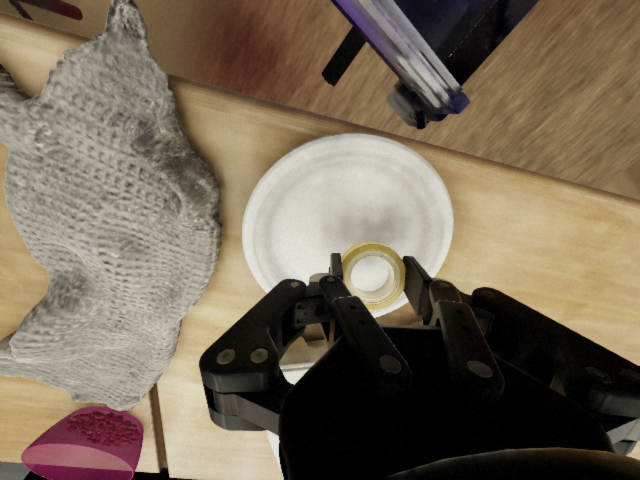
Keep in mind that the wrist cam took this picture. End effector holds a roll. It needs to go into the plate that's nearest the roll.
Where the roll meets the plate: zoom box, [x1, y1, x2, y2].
[190, 50, 560, 420]
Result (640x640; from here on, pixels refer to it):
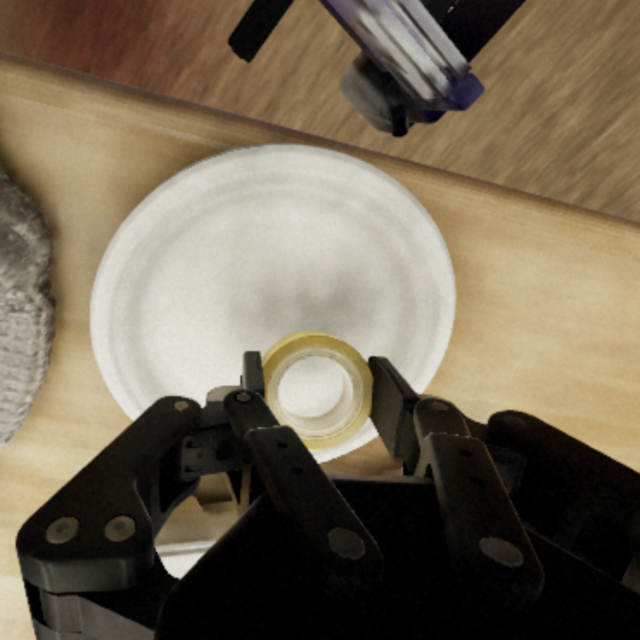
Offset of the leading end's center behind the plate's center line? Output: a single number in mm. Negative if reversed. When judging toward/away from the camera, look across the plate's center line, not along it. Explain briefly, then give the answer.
Leading end at x=308, y=384, plate at x=273, y=344
Gap along the axis ≈ 10.1 mm
Pushed straight in, it lands at x=304, y=370
Its miss has a component of 33.3 px away from the viewer
Scale that way ≈ 1.95 px/mm
Offset = 33.3 / 1.95 = 17.1 mm
Answer: 17.1
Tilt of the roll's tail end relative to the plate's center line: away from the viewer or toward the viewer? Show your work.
Leading end at x=308, y=384
10 mm back along its center line: x=313, y=390
If it were straight, that would be at x=313, y=399
The difference has a component of 7.2 px toward the viewer
At about 2.02 px/mm, that's 7.2 / 2.02 = 3.6 mm
Its tail end leans asin(3.6 / 10) = 21° that way, so its leading end points away from the viewer
Answer: Toward
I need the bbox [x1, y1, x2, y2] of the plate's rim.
[108, 172, 439, 464]
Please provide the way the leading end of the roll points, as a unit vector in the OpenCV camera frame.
[0.02, -0.12, 0.99]
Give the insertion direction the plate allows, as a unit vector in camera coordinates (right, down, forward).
[-0.02, -0.47, 0.88]
